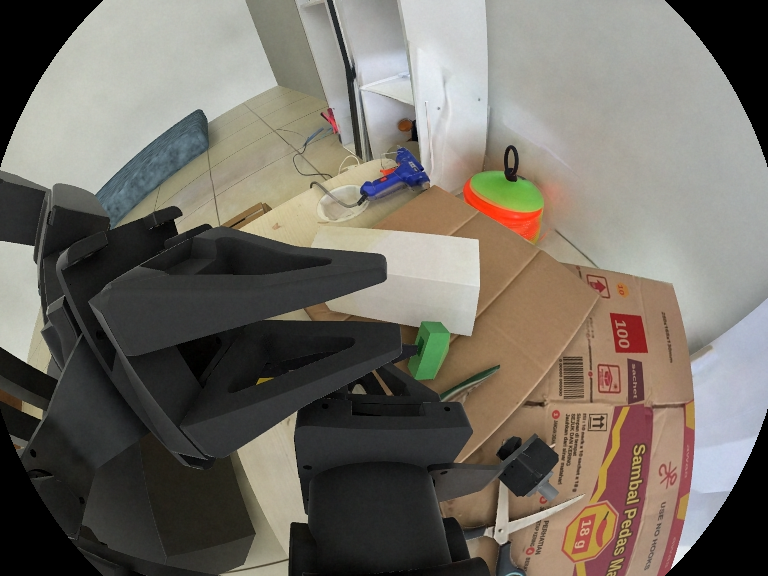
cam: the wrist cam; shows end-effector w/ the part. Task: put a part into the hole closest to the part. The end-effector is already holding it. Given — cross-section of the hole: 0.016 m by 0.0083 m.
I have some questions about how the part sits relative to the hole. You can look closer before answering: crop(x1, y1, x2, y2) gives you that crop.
crop(360, 300, 460, 400)
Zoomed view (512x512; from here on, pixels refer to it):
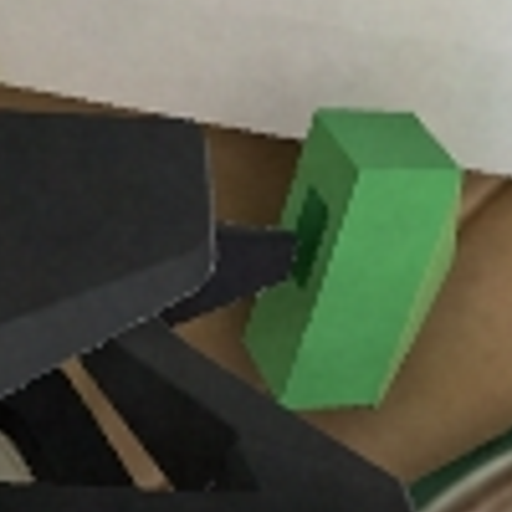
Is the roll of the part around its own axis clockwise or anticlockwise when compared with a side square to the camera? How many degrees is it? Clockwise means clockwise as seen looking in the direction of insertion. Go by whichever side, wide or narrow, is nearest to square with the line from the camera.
34° clockwise
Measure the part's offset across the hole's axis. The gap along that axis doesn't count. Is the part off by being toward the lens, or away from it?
Toward the lens, 4.3 mm.
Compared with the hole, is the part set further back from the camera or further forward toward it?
Further forward
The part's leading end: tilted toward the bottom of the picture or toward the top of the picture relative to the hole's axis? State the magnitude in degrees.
7° up
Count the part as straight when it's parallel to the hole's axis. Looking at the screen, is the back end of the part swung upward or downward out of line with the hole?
downward
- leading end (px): (292, 254)
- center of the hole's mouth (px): (306, 238)
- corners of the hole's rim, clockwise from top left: (310, 181), (330, 211), (302, 294), (283, 263)
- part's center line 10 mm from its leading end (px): (234, 263)
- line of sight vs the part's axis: 60°
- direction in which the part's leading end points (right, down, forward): [0.91, -0.02, 0.40]
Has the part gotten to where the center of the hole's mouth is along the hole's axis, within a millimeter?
no
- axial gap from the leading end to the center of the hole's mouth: 4.7 mm
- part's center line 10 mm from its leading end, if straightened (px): (233, 255)
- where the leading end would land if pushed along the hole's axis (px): (319, 254)
